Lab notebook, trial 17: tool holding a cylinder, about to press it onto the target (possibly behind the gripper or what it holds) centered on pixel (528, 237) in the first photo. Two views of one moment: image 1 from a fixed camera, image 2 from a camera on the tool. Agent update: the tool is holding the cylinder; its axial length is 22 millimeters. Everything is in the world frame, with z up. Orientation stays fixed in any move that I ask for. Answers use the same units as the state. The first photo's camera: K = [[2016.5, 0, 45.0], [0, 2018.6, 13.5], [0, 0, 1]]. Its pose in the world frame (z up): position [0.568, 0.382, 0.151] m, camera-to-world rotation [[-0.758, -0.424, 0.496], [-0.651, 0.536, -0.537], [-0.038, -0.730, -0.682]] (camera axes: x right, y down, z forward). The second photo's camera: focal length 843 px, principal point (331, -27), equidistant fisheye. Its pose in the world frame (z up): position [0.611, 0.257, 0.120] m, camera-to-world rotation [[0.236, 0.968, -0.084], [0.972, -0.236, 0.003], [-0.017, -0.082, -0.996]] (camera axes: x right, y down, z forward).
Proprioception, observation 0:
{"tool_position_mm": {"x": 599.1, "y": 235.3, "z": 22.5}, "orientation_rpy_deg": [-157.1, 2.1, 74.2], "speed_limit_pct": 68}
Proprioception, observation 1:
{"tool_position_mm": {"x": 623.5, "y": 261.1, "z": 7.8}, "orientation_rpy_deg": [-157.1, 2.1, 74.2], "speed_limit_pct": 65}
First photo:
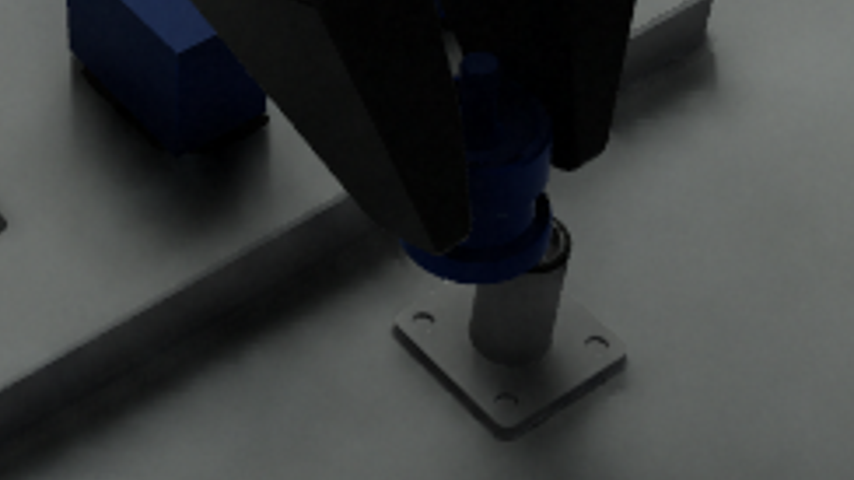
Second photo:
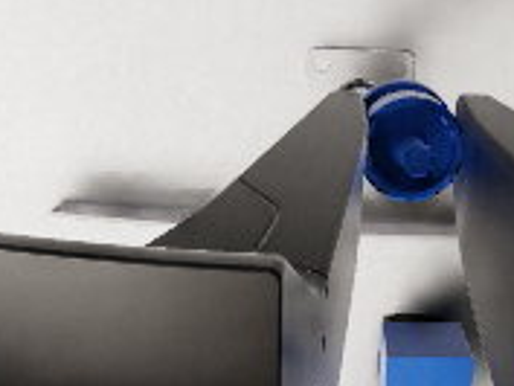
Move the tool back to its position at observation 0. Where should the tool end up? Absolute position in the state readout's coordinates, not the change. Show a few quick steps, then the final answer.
Now at {"x": 623.5, "y": 261.1, "z": 7.8}
Move by {"x": -24.4, "y": -25.8, "z": 14.7}
x: 623.5 - 24.4 = 599.1
y: 261.1 - 25.8 = 235.3
z: 7.8 + 14.7 = 22.5
Final answer: {"x": 599.1, "y": 235.3, "z": 22.5}
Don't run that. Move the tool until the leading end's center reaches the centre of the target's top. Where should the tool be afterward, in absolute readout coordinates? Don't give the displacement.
{"x": 619.9, "y": 256.3, "z": 5.2}
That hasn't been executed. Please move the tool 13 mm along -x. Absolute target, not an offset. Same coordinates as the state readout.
{"x": 610.5, "y": 261.1, "z": 7.8}
